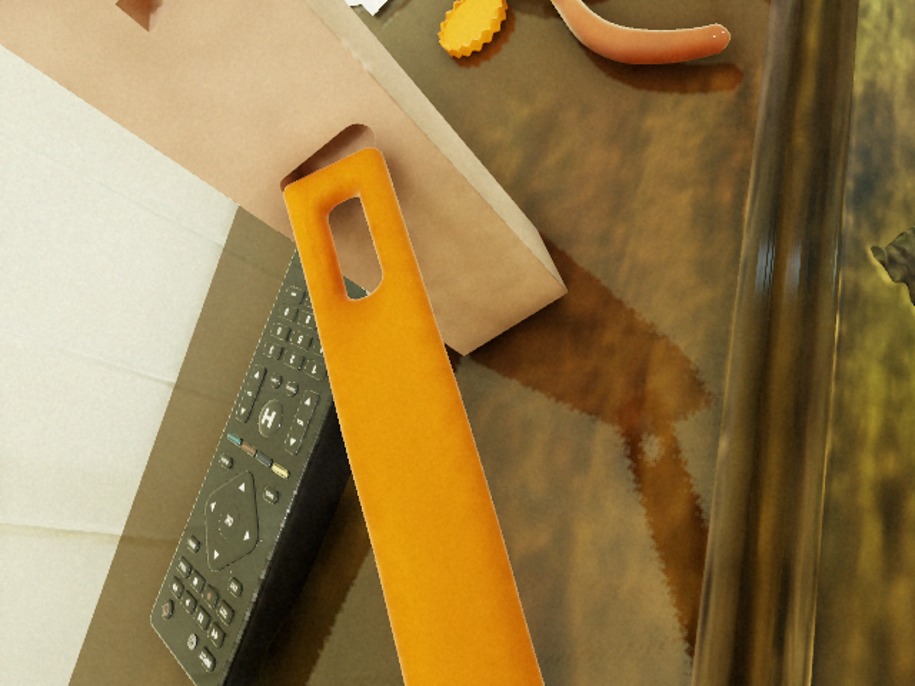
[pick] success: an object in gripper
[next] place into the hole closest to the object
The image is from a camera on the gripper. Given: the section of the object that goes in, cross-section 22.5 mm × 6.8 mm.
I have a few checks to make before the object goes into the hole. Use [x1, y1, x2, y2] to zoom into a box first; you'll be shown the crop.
[80, 70, 600, 590]
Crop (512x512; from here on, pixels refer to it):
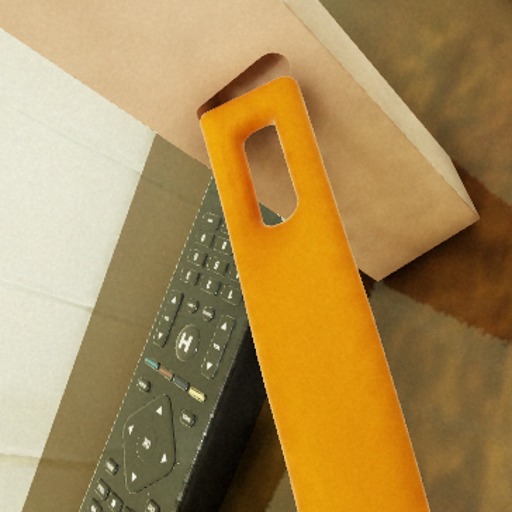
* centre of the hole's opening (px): [244, 92]
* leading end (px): [247, 98]
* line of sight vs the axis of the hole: 37°
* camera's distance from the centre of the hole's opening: 13.5 cm
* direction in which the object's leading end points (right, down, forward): [-0.30, -0.87, 0.38]
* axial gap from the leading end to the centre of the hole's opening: 3 mm
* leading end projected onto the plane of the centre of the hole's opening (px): [245, 90]
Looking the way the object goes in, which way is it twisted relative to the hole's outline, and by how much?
Clockwise, 12°
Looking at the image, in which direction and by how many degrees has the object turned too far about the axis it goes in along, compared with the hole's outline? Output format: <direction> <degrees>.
clockwise 12
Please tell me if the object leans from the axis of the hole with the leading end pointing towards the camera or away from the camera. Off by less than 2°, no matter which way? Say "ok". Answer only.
towards
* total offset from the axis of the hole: 1 mm
